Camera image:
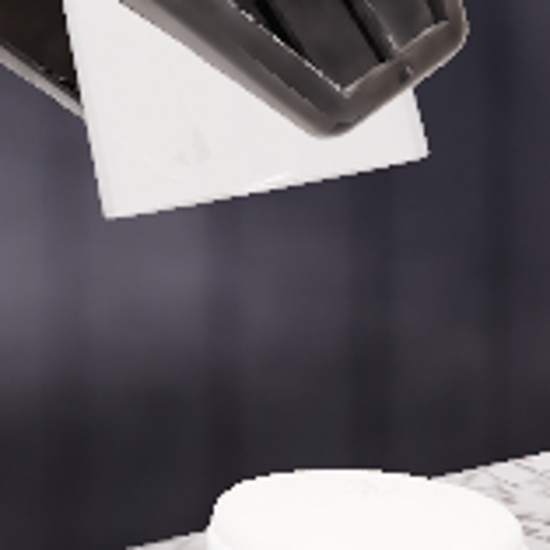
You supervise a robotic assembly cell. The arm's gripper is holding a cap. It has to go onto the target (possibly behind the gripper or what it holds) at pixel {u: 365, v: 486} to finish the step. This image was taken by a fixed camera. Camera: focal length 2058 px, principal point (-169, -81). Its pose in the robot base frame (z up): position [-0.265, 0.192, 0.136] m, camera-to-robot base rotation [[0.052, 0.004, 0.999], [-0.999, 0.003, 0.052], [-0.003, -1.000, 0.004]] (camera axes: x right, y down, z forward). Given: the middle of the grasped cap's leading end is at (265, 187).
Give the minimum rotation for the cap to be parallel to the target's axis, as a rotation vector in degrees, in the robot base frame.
[11, -10, 0]
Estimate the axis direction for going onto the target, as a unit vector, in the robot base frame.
[0.00, 0.00, -1.00]
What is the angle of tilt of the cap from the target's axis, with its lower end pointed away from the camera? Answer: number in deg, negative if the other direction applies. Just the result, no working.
-8
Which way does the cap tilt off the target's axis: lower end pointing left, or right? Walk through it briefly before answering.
Lower end at (265, 187)
10 mm back along its center line: (237, 65)
If it were straight, that would be at (264, 63)
The difference has a component of 27.5 px left
At about 12.65 px/mm, that's 27.5 / 12.65 = 2.2 mm
Its tail end leans asin(2.2 / 10) = 13° that way, so its lower end points right
=> Right
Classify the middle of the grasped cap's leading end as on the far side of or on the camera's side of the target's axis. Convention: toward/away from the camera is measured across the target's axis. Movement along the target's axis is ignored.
Far side
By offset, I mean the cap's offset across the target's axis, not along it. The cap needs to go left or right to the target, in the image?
Right
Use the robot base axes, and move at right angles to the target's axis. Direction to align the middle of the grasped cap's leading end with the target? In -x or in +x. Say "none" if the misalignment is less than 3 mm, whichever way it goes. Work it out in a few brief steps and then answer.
Move right ≈ 7.5 mm, along [-0.18, -0.98, 0.00]
Move away from the camera ≈ -7.8 mm, along [0.98, -0.18, 0.00]
x: 7.5 × -0.18 + -7.8 × 0.98 = -9.0 mm
=> -x
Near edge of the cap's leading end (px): (255, 186)
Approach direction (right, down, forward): [0.00, 1.00, 0.00]
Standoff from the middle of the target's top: 21.4 mm
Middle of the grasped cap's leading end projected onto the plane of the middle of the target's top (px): (266, 455)
